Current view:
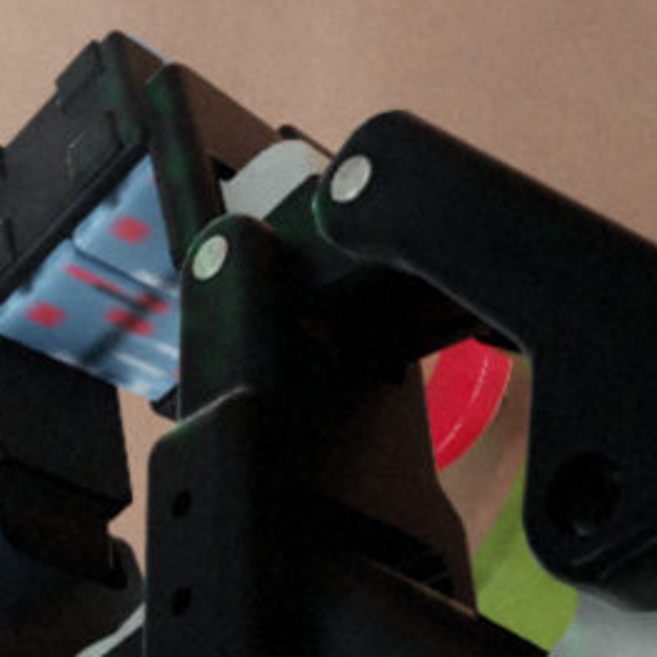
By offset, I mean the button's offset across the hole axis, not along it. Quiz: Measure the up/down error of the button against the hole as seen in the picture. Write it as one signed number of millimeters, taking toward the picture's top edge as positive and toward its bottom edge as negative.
+16 mm

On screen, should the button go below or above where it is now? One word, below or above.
below

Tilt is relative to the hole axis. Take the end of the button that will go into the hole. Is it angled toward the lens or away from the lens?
Away from the lens

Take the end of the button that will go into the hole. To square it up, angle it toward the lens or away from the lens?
Toward the lens

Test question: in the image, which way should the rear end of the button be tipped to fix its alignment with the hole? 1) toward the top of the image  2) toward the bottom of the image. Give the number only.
1
